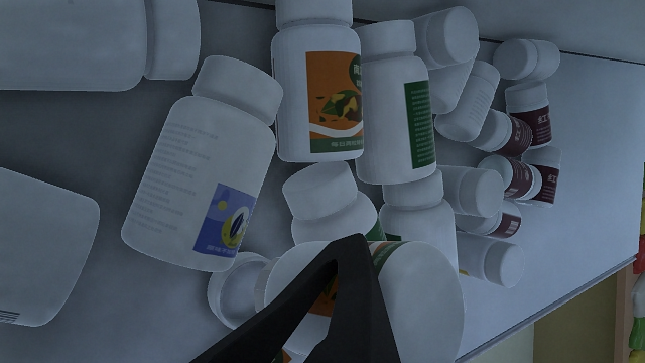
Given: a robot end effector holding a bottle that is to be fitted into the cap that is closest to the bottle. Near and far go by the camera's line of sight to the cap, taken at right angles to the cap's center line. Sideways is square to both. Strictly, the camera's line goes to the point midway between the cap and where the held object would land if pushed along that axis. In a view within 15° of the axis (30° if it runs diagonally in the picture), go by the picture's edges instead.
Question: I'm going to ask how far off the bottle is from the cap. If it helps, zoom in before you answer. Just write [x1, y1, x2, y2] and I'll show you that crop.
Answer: [90, 23, 430, 363]
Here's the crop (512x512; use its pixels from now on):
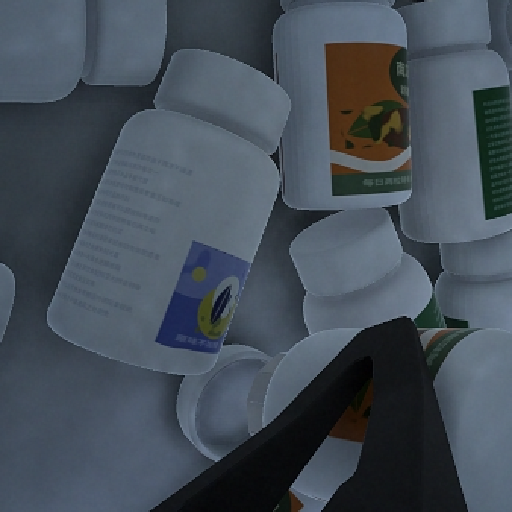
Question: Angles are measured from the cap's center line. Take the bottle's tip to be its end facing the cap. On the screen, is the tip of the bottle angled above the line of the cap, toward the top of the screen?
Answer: No
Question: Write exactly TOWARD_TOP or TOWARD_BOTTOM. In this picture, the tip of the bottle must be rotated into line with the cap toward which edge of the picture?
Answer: TOWARD_TOP
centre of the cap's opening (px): (244, 408)
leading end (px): (293, 405)
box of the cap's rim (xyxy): [195, 358, 288, 458]
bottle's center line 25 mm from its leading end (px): (344, 413)
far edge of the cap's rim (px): (279, 431)
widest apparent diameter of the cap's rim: 106 px
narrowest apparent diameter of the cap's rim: 85 px
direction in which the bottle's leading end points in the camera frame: [-0.66, 0.11, 0.75]
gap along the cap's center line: 29 mm
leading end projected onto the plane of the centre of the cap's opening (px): (251, 379)
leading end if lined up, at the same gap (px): (285, 438)
